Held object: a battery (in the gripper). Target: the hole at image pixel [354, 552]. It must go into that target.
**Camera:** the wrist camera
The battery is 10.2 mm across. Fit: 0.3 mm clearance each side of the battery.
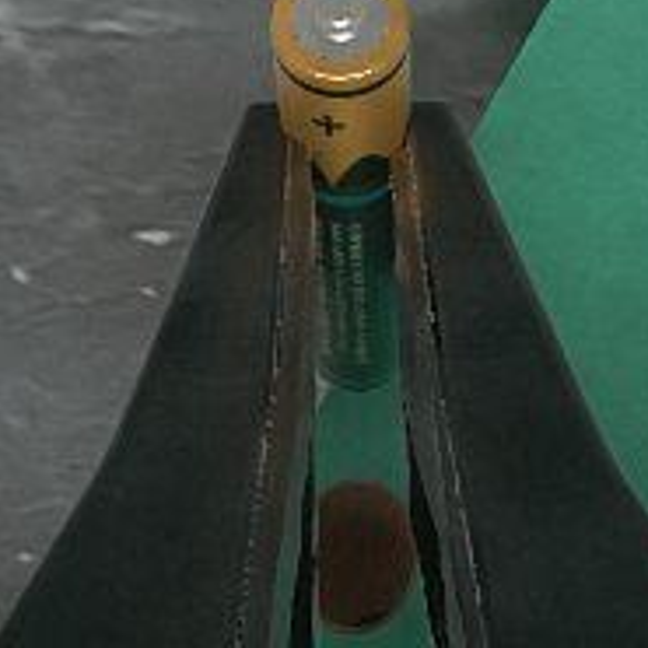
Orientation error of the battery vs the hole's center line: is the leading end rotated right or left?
Left

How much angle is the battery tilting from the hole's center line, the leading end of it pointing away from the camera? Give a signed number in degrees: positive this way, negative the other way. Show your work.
If it were straight, the battery would be seen about 35° from end-on
It's seen about 26° from end-on
Its tail end leans 35 - 26 = 9° closer to the camera, so its leading end points farther from the camera
Answer: 9

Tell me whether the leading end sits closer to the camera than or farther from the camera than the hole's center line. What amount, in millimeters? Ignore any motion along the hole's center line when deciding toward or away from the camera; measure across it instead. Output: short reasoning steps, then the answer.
Leading end at [357, 333], hole at [354, 552]
Gap along the axis ≈ 17.5 mm
Pushed straight in, it lands at [381, 459]
Its miss has a component of 80.9 px farther from the camera
Scale that way ≈ 12.18 px/mm
Offset = 80.9 / 12.18 = 6.6 mm
Answer: Farther, 6.6 mm

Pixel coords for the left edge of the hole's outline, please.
[296, 570]

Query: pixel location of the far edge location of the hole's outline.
[342, 486]

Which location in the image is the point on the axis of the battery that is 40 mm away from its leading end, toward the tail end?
[341, 46]

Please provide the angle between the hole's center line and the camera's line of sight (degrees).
29 deg
